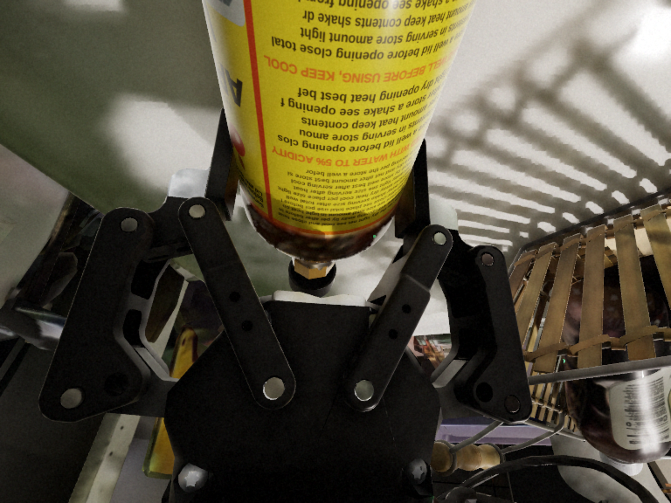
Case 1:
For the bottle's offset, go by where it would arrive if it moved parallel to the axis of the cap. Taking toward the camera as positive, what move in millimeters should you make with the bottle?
-1.6 mm
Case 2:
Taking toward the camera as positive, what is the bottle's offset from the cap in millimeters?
1.6 mm
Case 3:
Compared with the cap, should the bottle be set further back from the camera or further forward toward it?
Further back
